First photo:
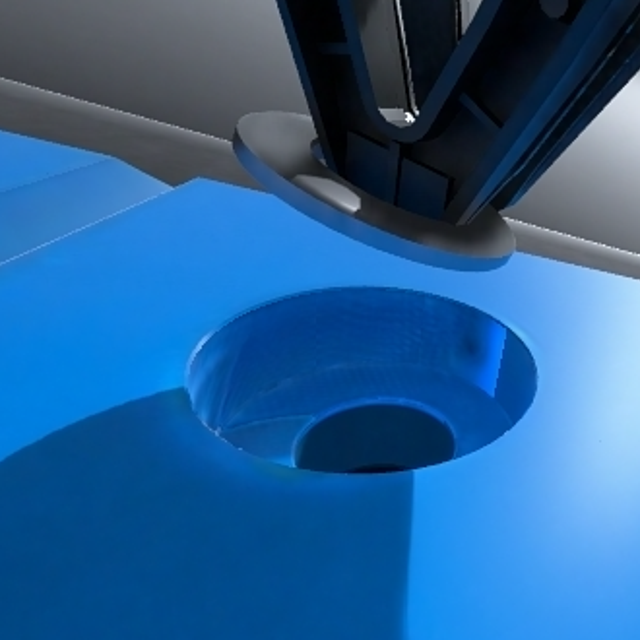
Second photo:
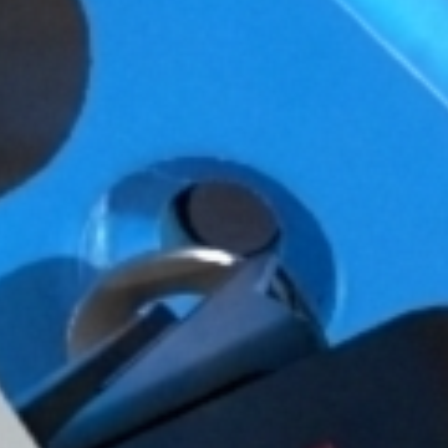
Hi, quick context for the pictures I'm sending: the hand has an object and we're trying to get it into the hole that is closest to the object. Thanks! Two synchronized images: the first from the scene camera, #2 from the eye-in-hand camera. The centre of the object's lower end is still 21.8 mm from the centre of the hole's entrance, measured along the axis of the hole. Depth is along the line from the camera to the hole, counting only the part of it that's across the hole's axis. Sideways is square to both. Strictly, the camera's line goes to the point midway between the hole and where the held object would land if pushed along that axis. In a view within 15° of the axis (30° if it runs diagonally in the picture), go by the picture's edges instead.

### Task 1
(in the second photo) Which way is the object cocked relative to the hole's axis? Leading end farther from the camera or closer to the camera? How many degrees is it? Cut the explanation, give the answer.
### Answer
0°
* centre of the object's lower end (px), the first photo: (389, 201)
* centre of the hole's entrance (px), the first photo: (386, 360)
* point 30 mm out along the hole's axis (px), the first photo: (402, 138)
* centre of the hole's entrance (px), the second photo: (205, 280)
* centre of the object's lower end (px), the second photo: (179, 338)
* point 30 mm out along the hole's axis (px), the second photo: (168, 383)
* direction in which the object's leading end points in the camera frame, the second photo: [-0.17, -0.55, 0.81]
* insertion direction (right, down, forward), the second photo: [0.10, -0.47, 0.88]
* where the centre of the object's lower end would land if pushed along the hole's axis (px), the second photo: (205, 268)
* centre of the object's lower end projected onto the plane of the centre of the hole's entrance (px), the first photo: (379, 352)
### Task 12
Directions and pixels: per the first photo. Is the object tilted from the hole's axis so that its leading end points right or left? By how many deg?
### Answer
left, 17°
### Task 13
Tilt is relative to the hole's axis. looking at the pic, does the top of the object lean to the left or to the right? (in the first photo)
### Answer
right
